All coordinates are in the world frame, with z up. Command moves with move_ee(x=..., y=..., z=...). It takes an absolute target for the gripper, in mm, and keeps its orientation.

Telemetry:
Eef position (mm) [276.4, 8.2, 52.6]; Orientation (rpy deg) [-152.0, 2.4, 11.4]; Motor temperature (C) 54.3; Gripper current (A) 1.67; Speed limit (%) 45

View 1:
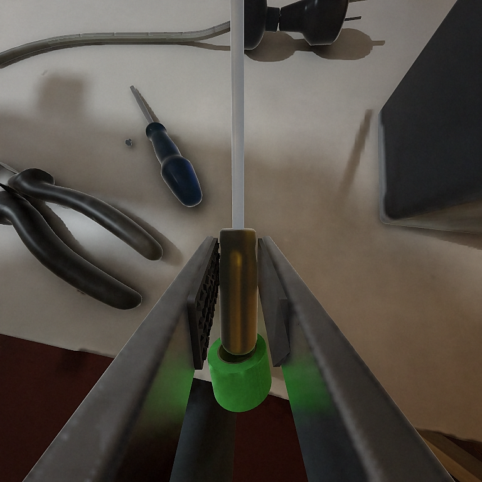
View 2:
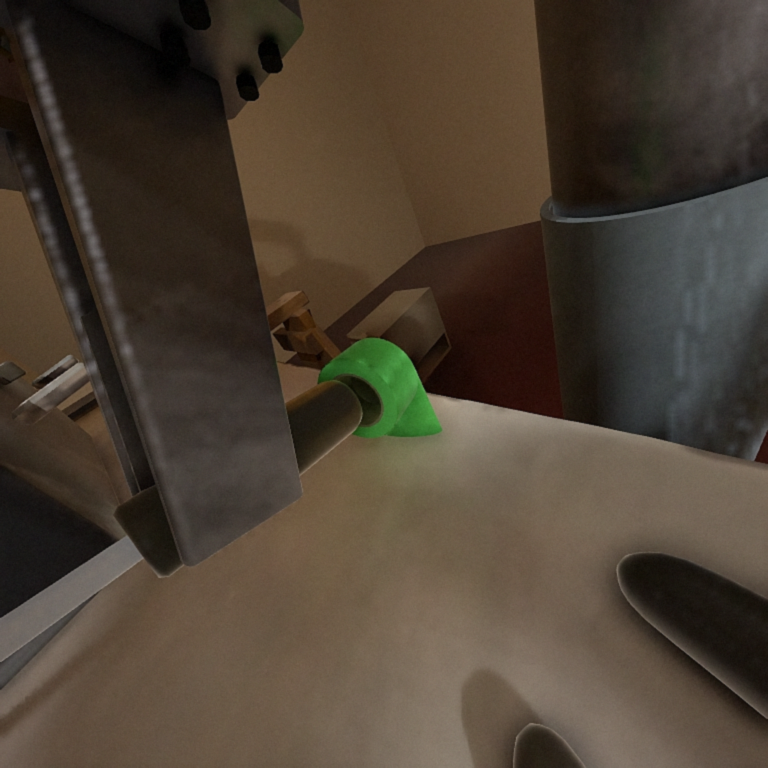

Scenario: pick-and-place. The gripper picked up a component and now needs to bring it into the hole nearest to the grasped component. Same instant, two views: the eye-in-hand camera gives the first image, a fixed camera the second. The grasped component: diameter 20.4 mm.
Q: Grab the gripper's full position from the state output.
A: [276.4, 8.2, 52.6]
